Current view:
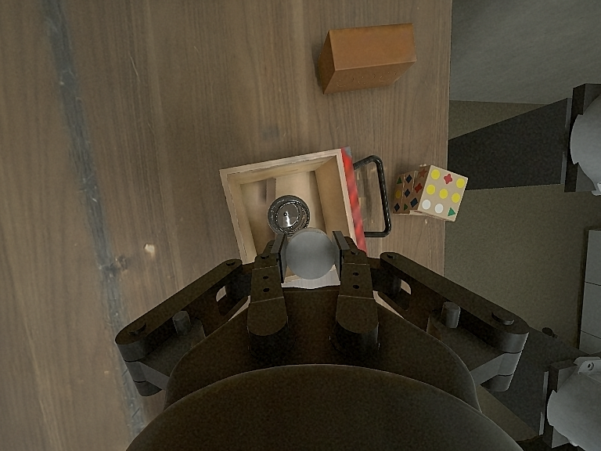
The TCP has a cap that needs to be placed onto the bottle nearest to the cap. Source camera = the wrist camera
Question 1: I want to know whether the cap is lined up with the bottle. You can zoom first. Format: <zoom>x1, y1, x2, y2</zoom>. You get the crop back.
<zoom>250, 200, 370, 320</zoom>
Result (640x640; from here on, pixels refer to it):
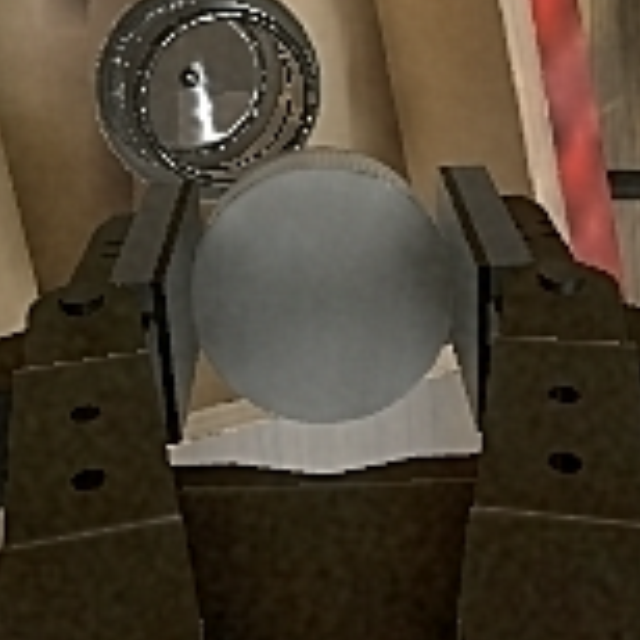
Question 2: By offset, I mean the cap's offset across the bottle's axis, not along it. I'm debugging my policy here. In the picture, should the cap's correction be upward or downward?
Upward
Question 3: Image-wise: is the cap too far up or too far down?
Too far down
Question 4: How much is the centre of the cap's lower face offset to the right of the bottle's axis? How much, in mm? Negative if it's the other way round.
10
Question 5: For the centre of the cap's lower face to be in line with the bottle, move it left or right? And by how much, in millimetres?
10 mm left
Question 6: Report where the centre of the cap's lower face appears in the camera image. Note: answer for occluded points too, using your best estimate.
(320, 264)
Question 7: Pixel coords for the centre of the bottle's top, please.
(228, 100)
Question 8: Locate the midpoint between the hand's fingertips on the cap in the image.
(319, 249)
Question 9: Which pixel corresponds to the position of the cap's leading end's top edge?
(320, 146)
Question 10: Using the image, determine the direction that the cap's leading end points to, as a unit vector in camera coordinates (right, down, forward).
[0.04, -0.12, 0.99]
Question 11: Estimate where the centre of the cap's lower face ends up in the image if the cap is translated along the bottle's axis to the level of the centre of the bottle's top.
(284, 226)
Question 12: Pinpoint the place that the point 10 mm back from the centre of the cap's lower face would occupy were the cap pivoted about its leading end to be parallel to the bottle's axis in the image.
(334, 280)
